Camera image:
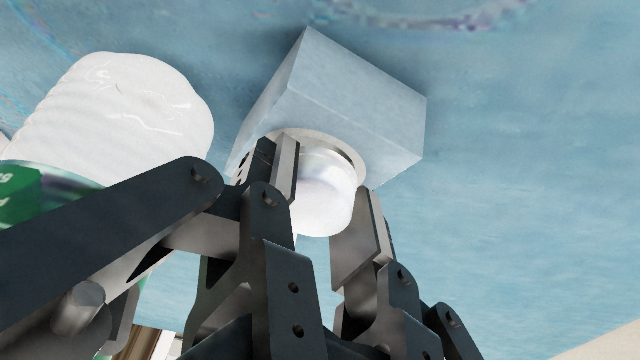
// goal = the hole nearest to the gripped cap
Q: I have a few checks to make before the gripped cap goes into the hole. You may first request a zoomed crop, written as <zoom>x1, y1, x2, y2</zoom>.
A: <zoom>210, 90, 400, 280</zoom>
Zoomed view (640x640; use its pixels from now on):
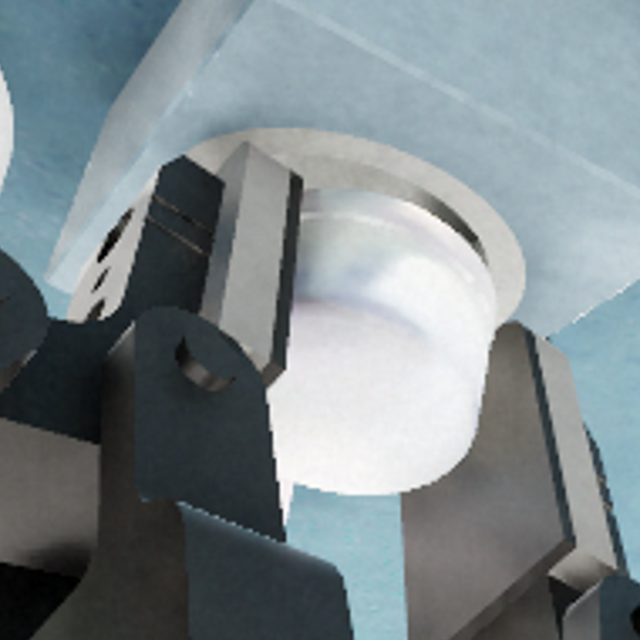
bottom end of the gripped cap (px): (364, 283)
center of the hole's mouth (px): (338, 253)
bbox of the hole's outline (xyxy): [189, 153, 489, 336]
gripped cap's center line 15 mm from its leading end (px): (338, 383)
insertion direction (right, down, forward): [0.19, -0.83, 0.53]
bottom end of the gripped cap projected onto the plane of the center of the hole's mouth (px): (372, 249)
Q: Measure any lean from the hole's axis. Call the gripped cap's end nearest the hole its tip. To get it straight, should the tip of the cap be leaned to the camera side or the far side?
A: Lean it 11° to the camera side.
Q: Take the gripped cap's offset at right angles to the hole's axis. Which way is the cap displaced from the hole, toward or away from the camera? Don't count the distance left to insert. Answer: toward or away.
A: toward
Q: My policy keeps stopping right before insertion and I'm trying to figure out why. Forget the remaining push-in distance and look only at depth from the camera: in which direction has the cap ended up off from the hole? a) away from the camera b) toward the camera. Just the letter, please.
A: b
